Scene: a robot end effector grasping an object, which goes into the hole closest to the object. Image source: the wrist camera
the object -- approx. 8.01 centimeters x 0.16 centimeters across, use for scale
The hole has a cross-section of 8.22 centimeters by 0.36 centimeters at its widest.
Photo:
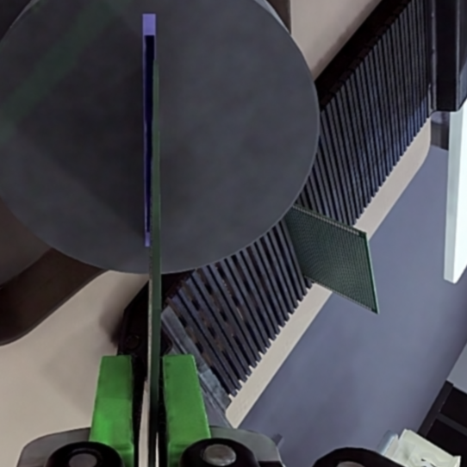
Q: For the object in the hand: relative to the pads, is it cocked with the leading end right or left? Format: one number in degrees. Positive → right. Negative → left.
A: 2
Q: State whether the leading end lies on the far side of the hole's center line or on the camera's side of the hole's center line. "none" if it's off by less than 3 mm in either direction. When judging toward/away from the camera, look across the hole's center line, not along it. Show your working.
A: Leading end at (153, 160), hole at (149, 142)
Gap along the axis ≈ 1.6 mm
Pushed straight in, it lands at (153, 158)
Its miss has a component of 16.2 px away from the camera
Scale that way ≈ 2.34 px/mm
Offset = 16.2 / 2.34 = 6.9 mm
Answer: far side
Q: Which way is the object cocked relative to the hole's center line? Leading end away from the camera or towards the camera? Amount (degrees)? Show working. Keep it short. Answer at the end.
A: If it were straight, the object would be seen about 29° from end-on
It's seen about 30° from end-on
Its rear end leans 30 - 29 = 1° away from the camera, so its leading end points towards the camera
Answer: towards, 1 deg
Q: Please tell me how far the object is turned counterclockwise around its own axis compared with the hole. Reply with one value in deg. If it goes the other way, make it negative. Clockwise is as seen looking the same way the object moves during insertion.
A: -1
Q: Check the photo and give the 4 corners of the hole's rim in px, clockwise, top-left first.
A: (143, 35), (154, 35), (154, 232), (146, 232)
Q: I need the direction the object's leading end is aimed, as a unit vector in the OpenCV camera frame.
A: [-0.03, -0.50, 0.87]
